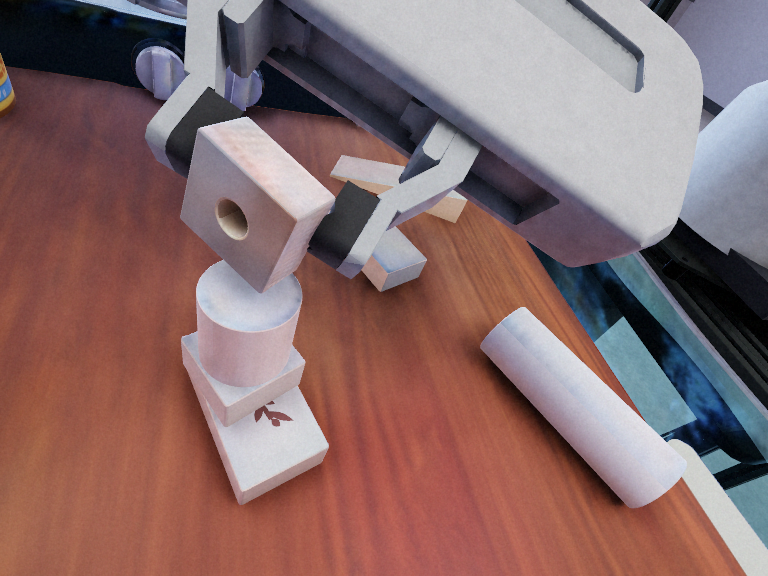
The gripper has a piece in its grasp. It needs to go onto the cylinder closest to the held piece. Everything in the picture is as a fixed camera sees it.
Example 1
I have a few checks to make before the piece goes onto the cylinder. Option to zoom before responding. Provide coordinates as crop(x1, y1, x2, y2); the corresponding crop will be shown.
crop(40, 70, 390, 420)
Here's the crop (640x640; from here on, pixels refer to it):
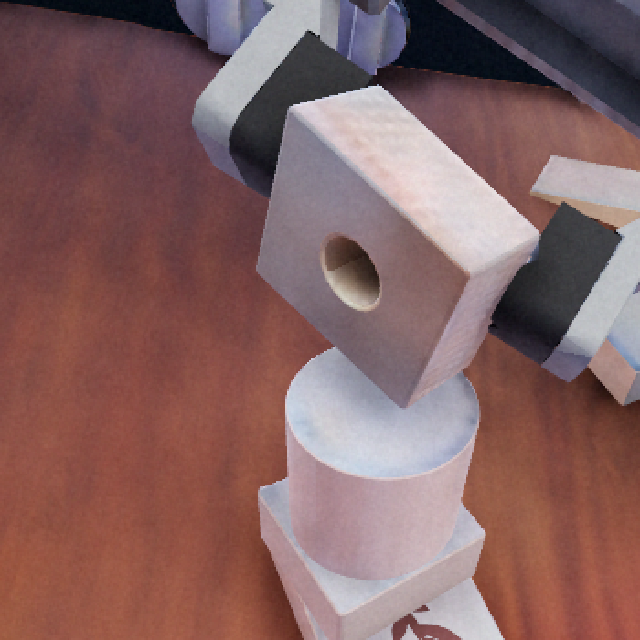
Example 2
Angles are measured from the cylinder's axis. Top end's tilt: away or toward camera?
toward
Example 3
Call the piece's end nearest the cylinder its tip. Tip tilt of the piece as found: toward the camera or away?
As found, the tip is tilted 6° away from the camera.
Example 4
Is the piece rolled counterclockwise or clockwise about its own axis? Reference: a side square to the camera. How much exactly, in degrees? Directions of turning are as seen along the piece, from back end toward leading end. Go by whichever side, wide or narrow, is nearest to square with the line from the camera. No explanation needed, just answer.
31° clockwise
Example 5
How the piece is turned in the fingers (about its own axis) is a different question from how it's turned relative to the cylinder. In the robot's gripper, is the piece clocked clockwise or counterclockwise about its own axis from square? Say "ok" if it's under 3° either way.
clockwise
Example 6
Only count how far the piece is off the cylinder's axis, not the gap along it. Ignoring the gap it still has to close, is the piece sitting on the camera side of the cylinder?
No
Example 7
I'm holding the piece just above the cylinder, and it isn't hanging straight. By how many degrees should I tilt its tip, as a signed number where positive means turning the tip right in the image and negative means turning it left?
11°
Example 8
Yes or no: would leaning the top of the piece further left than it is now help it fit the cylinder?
yes
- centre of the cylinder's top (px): [386, 403]
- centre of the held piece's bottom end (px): [365, 321]
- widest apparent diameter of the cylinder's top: 195 px
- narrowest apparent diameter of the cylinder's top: 140 px
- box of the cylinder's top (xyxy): [285, 338, 480, 479]
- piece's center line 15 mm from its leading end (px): [392, 250]
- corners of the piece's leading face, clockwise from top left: [253, 271], [332, 238], [469, 366], [402, 413]
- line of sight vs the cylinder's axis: 41°
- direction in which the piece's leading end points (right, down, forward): [-0.47, 0.56, 0.68]
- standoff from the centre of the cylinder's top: 12.5 mm
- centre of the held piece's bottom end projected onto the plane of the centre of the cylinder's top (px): [362, 378]
